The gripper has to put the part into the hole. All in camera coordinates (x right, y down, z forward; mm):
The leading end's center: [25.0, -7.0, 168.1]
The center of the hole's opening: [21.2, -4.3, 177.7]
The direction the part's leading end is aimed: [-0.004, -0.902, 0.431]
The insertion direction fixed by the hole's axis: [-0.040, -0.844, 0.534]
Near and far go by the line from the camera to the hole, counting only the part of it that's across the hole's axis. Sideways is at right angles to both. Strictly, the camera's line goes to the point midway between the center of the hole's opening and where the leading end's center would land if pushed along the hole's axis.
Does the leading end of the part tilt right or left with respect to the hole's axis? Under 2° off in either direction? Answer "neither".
Right
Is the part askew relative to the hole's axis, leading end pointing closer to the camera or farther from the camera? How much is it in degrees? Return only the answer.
Closer, 6°
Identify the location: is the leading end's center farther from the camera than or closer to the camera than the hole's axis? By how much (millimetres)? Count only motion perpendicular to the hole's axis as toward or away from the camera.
Closer, 8.7 mm
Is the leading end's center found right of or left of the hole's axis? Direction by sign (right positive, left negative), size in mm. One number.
5.4
